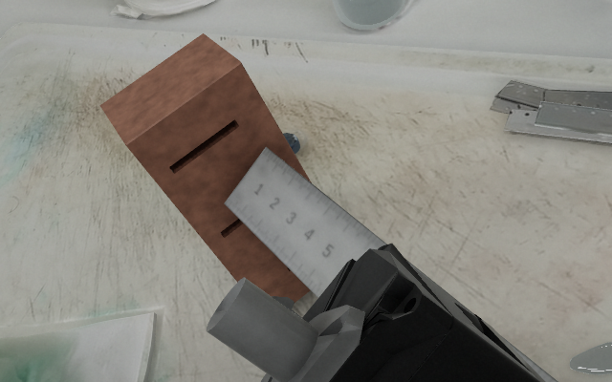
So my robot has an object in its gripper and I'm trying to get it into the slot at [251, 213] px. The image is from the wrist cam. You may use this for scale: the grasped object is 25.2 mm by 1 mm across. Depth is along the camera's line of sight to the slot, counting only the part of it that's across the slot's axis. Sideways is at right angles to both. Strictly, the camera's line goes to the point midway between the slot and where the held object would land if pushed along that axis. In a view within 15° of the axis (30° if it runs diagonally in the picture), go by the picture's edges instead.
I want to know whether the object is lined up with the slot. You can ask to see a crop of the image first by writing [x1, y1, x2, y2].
[140, 40, 390, 290]
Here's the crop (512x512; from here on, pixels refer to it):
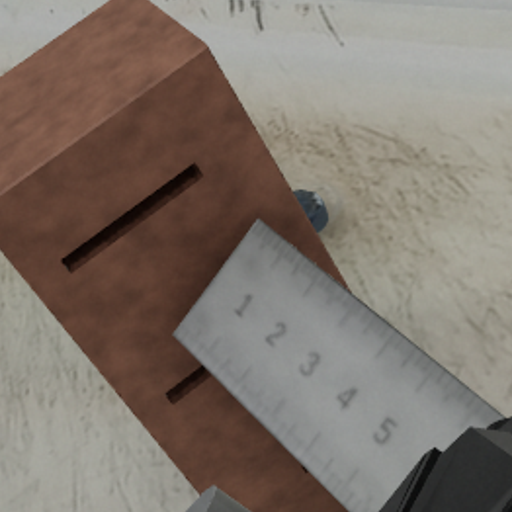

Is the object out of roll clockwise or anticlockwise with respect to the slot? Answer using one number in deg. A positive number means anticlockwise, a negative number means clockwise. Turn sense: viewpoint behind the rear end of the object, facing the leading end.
+19

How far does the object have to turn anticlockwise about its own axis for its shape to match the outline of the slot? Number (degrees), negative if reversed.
-19

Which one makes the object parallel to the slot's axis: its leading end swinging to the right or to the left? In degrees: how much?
Right, 4°

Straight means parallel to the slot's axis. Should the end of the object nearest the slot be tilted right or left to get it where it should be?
right

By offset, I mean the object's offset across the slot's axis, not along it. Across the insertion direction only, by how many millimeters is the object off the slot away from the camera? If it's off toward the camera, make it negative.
-17.1 mm

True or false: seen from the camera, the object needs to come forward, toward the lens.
False

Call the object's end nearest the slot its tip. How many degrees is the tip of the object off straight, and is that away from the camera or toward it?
7°, toward the camera

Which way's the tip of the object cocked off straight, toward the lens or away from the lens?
Toward

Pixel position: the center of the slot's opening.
x=228, y=353

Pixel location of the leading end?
x=216, y=277

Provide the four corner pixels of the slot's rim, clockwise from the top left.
x=164, y=394, x=284, y=303, x=292, y=314, x=172, y=405

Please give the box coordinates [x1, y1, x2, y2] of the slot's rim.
[164, 303, 292, 405]

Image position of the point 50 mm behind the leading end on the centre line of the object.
x=387, y=431

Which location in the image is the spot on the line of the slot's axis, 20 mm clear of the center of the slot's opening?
x=276, y=409

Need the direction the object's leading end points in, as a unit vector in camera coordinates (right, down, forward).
[-0.57, -0.47, 0.67]

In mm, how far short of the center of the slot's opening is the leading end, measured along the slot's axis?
3.2 mm

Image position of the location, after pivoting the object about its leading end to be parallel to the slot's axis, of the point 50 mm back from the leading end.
x=354, y=427

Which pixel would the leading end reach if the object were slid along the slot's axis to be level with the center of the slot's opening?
x=209, y=269

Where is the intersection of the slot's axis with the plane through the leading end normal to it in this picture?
x=236, y=362
